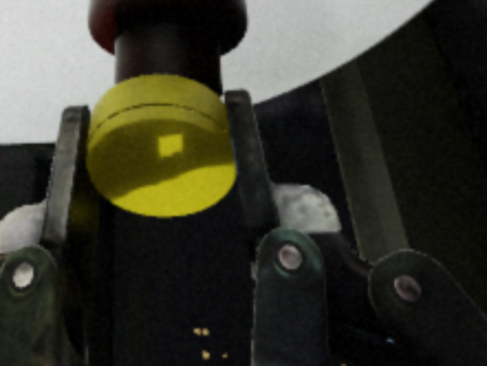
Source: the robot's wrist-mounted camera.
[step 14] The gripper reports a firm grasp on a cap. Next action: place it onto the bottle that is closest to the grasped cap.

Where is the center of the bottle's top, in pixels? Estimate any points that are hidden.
(167, 93)
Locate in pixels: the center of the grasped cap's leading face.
(160, 126)
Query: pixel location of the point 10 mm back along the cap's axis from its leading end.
(161, 157)
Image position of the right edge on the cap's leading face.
(232, 127)
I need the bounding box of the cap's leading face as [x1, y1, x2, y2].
[90, 73, 232, 172]
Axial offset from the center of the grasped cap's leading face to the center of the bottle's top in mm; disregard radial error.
9.2 mm
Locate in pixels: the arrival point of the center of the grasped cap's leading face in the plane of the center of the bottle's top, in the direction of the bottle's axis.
(160, 93)
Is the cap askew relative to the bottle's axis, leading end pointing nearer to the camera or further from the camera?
further
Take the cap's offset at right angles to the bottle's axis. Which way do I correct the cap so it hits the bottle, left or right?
right
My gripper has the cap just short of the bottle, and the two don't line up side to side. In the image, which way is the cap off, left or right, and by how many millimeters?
Left, 2.0 mm
